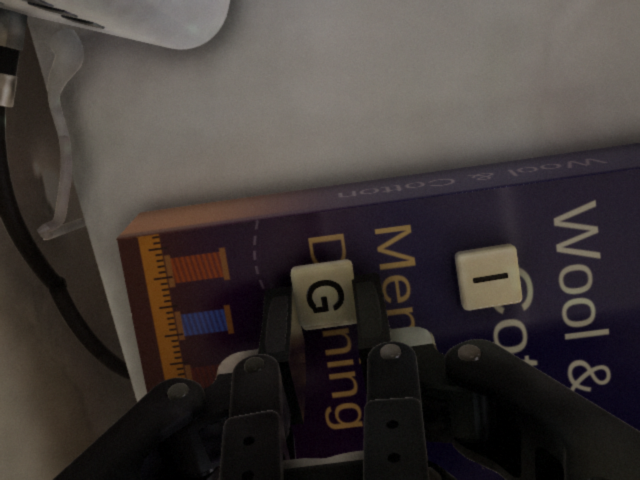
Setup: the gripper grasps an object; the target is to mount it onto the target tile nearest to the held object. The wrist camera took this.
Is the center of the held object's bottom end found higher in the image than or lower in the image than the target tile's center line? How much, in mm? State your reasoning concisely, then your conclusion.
Leading end at x=325, y=291, target tile at x=326, y=299
Gap along the axis ≈ 5.9 mm
Pushed straight on, it lands at x=325, y=286
Its miss has a component of 12.8 px up in the image
Scale that way ≈ 3.0 px/mm
Offset = 12.8 / 3.0 = 4.3 mm
Answer: Higher, 4.3 mm

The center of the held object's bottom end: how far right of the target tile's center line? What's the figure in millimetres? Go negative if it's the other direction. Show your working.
Leading end at x=325, y=291, target tile at x=326, y=299
Gap along the axis ≈ 5.9 mm
Pushed straight on, it lands at x=325, y=286
Its miss has a component of 1.2 px left
Scale that way ≈ 3.08 px/mm
Offset = 1.2 / 3.08 = 0.4 mm
Answer: -0.4

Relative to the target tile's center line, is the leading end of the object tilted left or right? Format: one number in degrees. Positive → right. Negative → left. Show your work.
Leading end at x=325, y=291
10 mm back along its center line: x=324, y=302
If it were straight, that would be at x=324, y=299
The difference has a component of 0.7 px right
At about 3.34 px/mm, that's 0.7 / 3.34 = 0.2 mm
Its back end leans asin(0.2 / 10) = 1° that way, so its leading end points left
Answer: -1

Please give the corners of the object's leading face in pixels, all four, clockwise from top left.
x=290, y=266, x=351, y=258, x=359, y=315, x=299, y=323

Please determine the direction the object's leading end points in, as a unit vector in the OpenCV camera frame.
[0.02, -0.26, 0.97]

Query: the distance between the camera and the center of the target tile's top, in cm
20.6 cm

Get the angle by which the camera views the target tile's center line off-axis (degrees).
15°

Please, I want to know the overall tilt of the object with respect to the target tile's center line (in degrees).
6°
